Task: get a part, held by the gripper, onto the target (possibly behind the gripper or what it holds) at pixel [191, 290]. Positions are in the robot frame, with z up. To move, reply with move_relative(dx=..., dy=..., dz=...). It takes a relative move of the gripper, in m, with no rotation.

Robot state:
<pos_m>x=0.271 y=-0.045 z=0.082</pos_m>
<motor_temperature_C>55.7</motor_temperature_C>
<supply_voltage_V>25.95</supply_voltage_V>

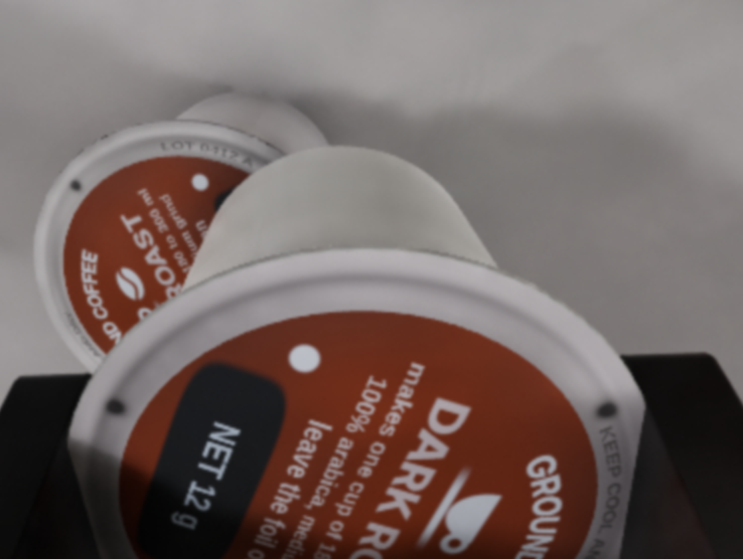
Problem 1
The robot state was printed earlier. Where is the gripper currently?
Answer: x=0.271 y=-0.045 z=0.082
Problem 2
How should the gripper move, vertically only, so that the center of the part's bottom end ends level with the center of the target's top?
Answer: move_relative(dx=0.000, dy=0.000, dz=-0.003)
